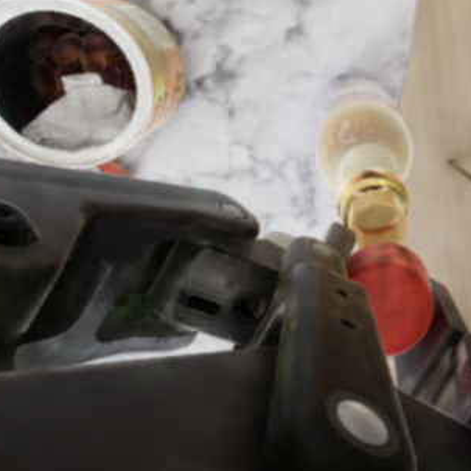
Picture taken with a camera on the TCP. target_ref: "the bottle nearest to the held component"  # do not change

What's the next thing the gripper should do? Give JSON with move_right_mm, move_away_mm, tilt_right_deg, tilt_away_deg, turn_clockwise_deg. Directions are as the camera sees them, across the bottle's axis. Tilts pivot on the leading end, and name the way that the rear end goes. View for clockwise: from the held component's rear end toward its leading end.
{"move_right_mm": 1.5, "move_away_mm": -0.9, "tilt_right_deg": 4, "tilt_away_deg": 7, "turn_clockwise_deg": 0}
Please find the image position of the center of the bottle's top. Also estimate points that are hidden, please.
[378, 227]
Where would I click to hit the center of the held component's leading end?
[383, 286]
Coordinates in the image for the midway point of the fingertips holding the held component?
[373, 282]
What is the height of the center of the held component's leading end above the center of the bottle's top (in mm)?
34
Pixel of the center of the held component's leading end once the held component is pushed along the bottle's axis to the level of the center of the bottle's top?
[374, 230]
